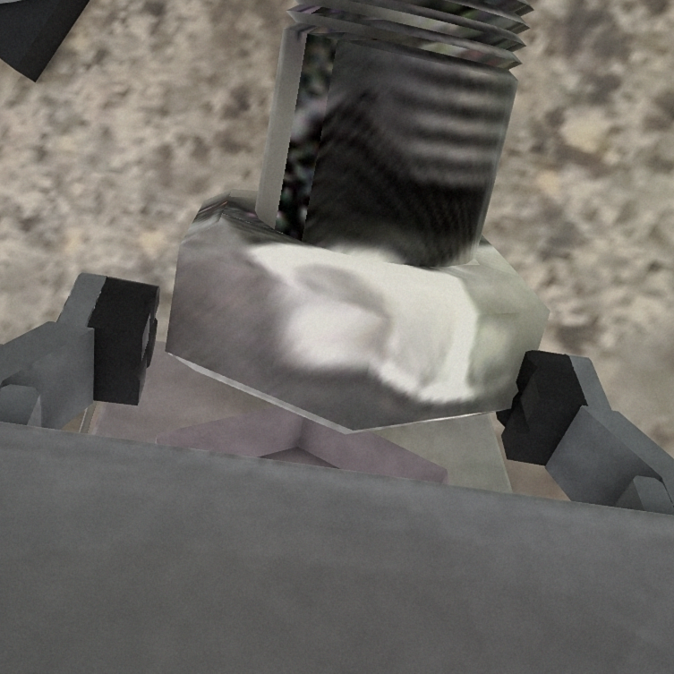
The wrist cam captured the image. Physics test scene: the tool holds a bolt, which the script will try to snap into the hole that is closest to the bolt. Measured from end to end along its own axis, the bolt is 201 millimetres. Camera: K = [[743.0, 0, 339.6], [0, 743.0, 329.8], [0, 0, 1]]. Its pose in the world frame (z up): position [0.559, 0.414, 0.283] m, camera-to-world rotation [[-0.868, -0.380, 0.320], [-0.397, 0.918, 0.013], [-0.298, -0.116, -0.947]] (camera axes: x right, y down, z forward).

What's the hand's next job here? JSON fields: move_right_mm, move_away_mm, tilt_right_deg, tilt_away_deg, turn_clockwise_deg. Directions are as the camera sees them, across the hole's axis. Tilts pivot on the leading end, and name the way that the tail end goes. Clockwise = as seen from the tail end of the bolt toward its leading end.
{"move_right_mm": -0.5, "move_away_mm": -18.8, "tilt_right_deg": 0, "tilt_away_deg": -11, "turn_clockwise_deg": 0}

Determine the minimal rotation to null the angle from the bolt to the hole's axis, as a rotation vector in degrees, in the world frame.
[-10, -2, -3]

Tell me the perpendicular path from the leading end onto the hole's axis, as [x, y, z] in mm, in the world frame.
[-6.5, 9.5, 14.8]

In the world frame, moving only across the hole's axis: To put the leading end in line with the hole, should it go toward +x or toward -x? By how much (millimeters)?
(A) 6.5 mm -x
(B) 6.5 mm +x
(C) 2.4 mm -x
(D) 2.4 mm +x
A

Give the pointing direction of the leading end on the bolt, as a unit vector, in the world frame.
[-0.07, 0.92, -0.39]

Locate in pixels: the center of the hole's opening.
(303, 512)

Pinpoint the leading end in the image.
(337, 360)

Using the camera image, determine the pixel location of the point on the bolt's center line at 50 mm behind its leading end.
(383, 142)

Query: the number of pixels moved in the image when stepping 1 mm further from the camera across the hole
3.2

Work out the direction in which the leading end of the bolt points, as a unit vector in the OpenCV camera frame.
[-0.19, 0.91, 0.36]

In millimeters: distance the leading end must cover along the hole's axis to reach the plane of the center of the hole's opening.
30.4 mm

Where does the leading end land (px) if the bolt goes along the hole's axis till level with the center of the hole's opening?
(316, 459)

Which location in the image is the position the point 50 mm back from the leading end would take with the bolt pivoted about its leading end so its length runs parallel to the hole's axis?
(381, 152)
